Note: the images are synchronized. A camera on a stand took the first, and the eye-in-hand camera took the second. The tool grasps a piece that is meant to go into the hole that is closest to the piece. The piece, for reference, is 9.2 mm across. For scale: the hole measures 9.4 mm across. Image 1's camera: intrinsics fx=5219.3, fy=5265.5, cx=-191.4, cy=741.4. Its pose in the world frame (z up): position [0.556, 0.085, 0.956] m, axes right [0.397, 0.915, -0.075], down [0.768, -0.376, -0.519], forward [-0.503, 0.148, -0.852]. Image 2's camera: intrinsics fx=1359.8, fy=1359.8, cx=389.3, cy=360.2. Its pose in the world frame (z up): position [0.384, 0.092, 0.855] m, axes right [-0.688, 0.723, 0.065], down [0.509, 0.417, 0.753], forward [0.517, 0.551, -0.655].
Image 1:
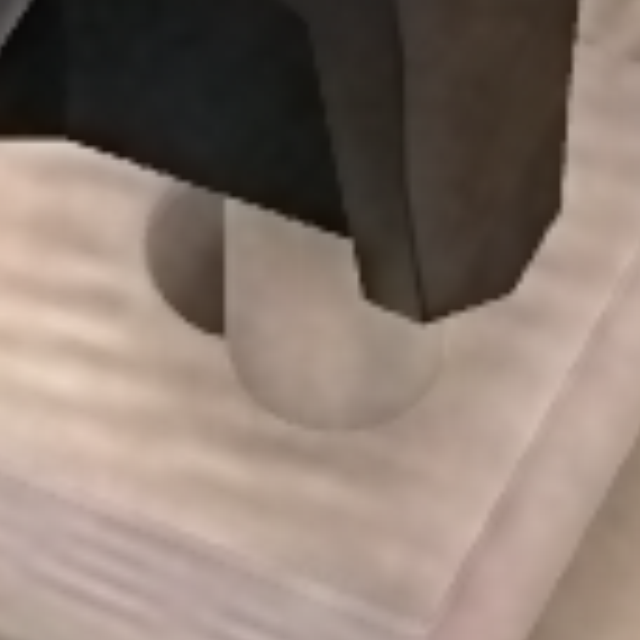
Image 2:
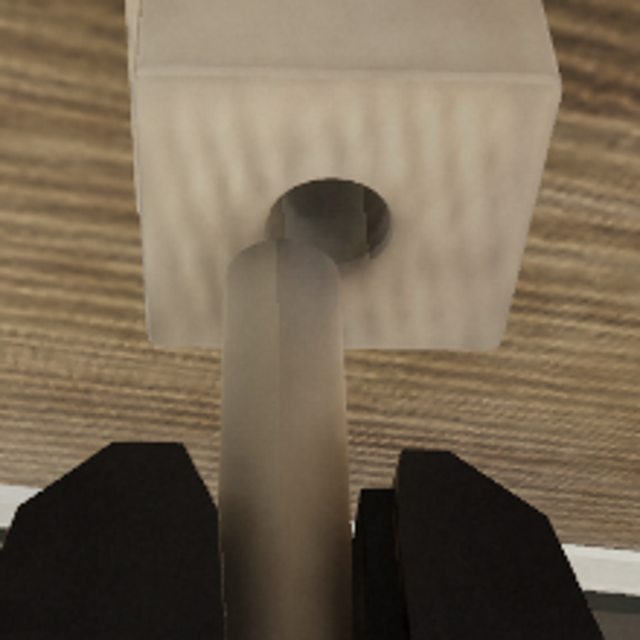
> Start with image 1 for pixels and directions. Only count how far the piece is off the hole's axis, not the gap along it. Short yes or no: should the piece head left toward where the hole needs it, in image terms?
Yes
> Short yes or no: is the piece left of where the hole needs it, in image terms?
No
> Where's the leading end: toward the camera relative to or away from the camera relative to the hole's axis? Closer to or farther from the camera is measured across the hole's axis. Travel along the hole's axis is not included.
toward
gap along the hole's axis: 0.03 cm
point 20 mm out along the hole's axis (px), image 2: (340, 432)
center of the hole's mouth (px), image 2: (329, 229)
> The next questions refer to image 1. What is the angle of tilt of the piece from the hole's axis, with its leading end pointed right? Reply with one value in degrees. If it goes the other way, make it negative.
-0.4
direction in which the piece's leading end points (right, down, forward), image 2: [-0.06, -0.76, 0.65]
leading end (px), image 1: (337, 343)
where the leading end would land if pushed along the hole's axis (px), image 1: (337, 347)
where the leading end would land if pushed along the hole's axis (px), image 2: (282, 275)
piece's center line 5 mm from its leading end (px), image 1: (339, 272)
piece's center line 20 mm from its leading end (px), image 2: (284, 482)
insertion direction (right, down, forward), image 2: [-0.06, -0.75, 0.65]
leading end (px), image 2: (282, 277)
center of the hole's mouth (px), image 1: (262, 242)
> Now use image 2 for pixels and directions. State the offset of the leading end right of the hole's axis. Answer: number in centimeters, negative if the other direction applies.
-0.39
